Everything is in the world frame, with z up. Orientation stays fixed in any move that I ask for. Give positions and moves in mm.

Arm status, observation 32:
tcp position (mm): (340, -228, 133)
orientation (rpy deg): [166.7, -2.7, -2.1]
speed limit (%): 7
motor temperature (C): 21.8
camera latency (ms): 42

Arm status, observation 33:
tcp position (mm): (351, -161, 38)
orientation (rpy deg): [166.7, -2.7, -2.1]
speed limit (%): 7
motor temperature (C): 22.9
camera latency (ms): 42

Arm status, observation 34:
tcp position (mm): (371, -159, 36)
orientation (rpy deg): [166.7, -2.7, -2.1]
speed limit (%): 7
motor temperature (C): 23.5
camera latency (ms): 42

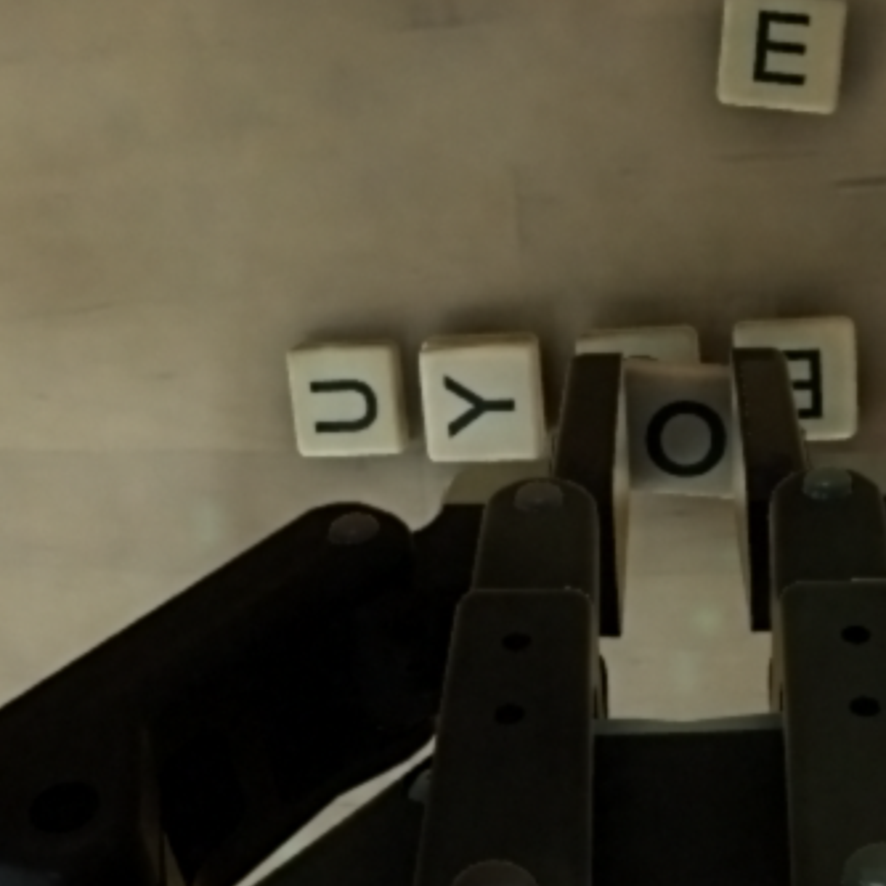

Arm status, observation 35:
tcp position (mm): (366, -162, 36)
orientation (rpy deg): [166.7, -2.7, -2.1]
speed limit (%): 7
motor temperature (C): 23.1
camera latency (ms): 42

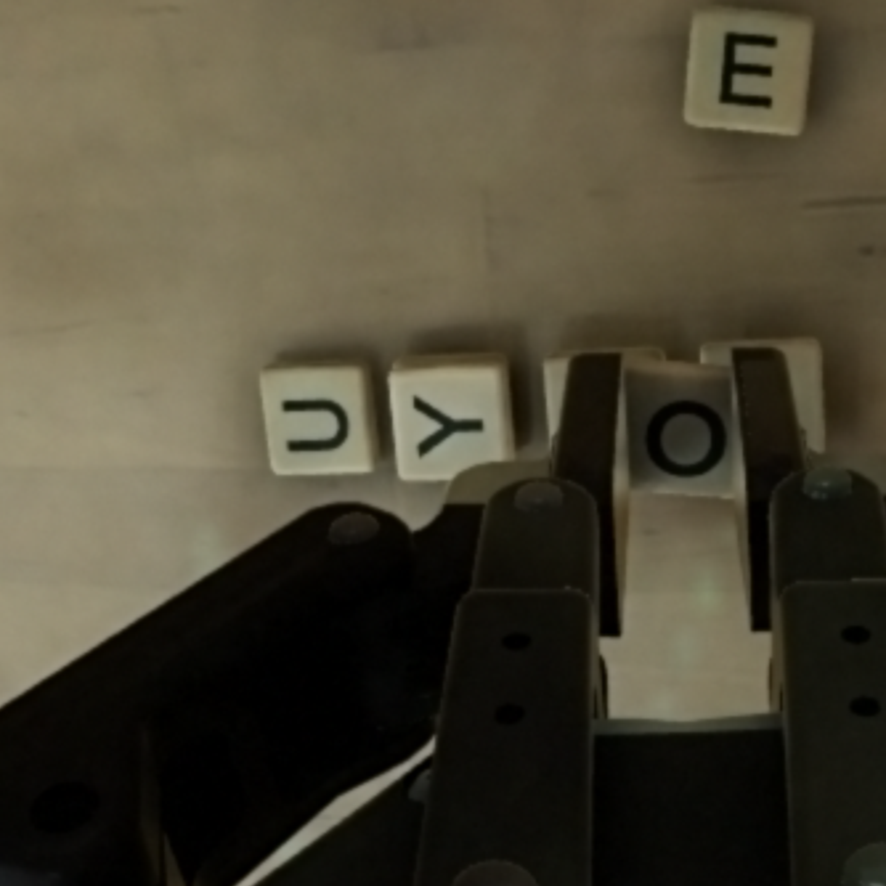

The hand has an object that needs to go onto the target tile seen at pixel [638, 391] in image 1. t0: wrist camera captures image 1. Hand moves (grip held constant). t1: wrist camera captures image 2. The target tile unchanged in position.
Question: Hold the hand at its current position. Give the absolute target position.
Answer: (366, -162, 36)

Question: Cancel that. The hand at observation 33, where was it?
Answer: (351, -161, 38)
